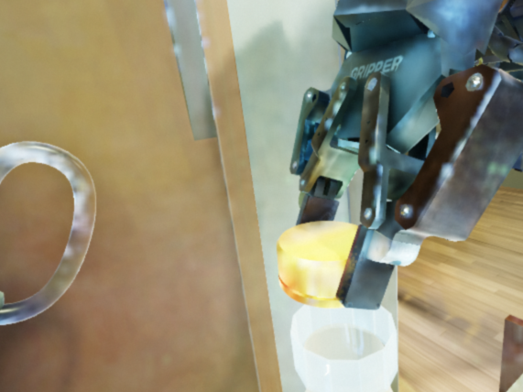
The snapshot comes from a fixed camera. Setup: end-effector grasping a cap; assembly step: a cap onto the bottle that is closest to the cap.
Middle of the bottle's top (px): (341, 322)
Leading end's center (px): (327, 279)
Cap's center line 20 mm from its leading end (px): (326, 245)
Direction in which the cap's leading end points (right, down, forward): [0.08, 0.96, 0.26]
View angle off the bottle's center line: 52 degrees
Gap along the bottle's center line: 6.1 mm
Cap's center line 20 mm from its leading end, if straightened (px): (324, 245)
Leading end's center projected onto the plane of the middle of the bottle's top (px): (328, 288)

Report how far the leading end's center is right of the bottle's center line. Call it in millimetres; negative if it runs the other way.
-5.1

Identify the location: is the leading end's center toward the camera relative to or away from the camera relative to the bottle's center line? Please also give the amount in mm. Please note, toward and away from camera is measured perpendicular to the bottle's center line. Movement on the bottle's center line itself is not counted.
Away, 27.9 mm

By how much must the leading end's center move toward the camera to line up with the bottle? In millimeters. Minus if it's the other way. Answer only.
27.9

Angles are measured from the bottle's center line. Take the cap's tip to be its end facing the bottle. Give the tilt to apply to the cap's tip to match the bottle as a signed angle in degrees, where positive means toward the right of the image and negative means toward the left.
+2°

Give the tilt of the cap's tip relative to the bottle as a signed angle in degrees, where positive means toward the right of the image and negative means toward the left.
-2°
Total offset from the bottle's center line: 28.4 mm
